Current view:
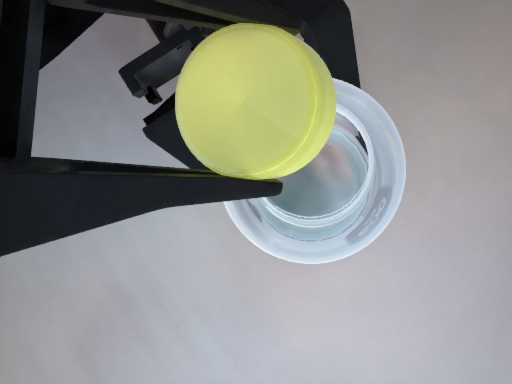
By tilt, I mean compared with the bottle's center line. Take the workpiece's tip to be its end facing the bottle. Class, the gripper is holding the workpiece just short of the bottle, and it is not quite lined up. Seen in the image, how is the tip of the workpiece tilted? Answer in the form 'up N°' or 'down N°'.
up 4°
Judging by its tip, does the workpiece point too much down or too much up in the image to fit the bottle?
up
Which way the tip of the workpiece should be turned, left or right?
It should be turned to the left.
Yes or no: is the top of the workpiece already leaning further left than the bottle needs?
yes
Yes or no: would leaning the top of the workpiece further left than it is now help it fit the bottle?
no
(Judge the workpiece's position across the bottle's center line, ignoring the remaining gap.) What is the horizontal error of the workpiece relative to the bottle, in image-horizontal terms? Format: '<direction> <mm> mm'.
left 13.0 mm
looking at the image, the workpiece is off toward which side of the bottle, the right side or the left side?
the left side
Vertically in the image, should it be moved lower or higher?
Lower
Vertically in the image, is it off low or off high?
High
